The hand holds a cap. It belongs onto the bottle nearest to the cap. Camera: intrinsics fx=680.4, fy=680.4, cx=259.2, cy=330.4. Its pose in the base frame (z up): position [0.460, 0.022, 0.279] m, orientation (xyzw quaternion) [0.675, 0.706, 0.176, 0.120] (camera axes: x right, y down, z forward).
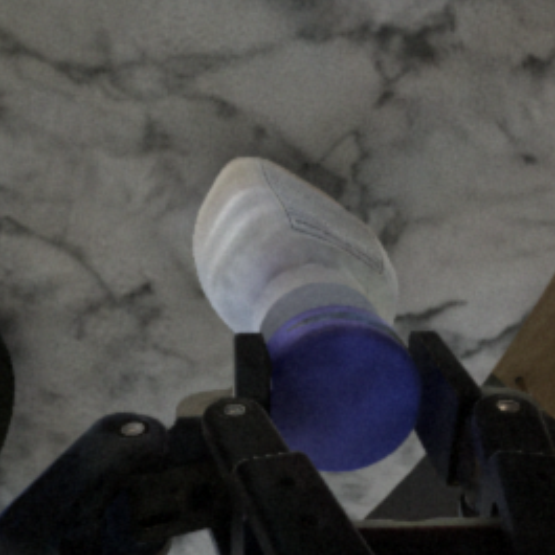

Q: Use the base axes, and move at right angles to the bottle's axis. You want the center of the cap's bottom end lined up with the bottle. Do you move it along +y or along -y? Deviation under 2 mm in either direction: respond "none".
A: none

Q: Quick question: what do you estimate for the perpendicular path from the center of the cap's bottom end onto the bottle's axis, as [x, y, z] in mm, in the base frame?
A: [-1.5, -0.5, 0.0]
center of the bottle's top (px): [321, 341]
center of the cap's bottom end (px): [333, 376]
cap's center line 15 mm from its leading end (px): [343, 406]
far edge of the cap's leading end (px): [354, 438]
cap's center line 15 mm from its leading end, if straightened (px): [343, 406]
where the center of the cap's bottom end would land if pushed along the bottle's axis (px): [322, 346]
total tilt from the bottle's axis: 1°
